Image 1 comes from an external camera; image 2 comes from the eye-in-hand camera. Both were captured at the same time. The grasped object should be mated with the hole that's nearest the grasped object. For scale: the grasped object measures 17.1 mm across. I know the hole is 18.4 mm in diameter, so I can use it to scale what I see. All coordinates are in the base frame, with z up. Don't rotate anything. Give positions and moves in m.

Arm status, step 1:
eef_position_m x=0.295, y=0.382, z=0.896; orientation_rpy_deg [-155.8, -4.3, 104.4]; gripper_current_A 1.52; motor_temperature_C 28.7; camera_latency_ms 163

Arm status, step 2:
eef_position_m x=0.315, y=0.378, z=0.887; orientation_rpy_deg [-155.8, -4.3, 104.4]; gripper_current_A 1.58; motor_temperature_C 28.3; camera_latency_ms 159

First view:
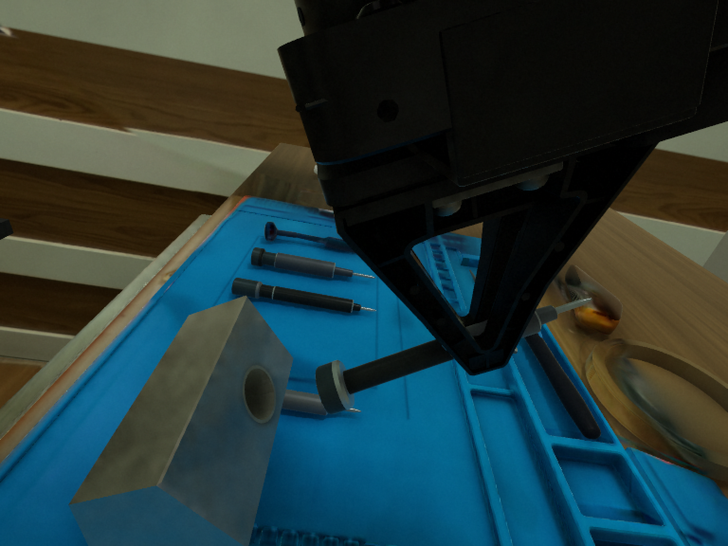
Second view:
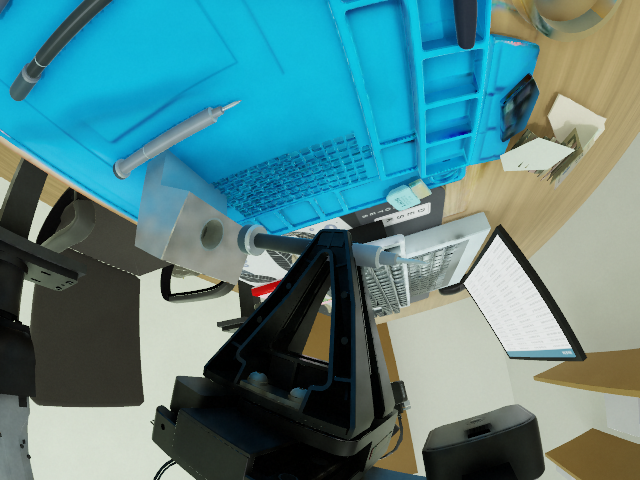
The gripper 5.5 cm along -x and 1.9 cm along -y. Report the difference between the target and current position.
x=-0.055, y=-0.019, z=0.000

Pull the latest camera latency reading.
159 ms
